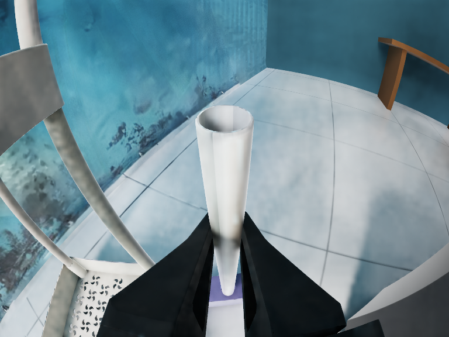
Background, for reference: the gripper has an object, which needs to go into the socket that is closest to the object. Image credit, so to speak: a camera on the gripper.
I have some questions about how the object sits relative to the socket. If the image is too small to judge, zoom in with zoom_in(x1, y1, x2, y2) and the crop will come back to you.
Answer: zoom_in(170, 237, 270, 337)
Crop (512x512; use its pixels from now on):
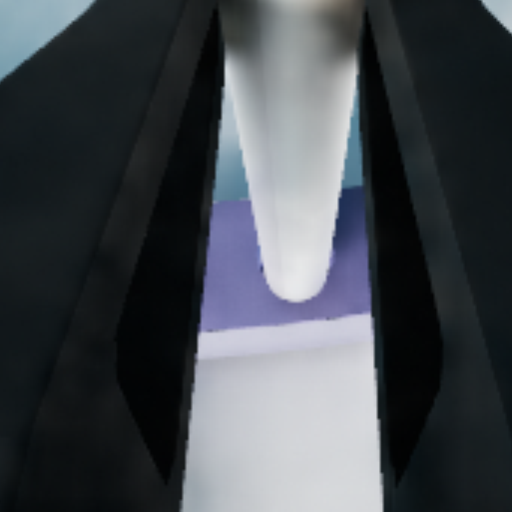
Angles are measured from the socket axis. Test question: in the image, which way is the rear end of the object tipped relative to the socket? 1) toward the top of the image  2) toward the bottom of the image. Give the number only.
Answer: 2
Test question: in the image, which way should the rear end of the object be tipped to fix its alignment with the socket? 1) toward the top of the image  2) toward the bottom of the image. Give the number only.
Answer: 1
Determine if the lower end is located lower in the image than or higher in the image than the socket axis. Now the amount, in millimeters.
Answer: 5.4 mm lower
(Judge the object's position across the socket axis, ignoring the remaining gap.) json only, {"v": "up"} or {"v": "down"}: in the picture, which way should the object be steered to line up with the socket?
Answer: {"v": "up"}
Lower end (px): (296, 272)
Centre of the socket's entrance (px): (295, 254)
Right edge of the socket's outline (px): (333, 253)
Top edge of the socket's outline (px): (295, 219)
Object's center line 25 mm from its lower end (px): (295, 256)
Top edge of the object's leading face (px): (296, 244)
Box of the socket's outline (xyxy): [256, 219, 333, 289]
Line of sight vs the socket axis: 14.5°
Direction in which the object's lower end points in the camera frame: [0.02, 0.70, 0.71]
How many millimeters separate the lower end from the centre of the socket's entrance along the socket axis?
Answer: Can't tell exactly from nearly end-on: roughly 0 to 11 mm. A side view would help.
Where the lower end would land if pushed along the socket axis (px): (296, 273)
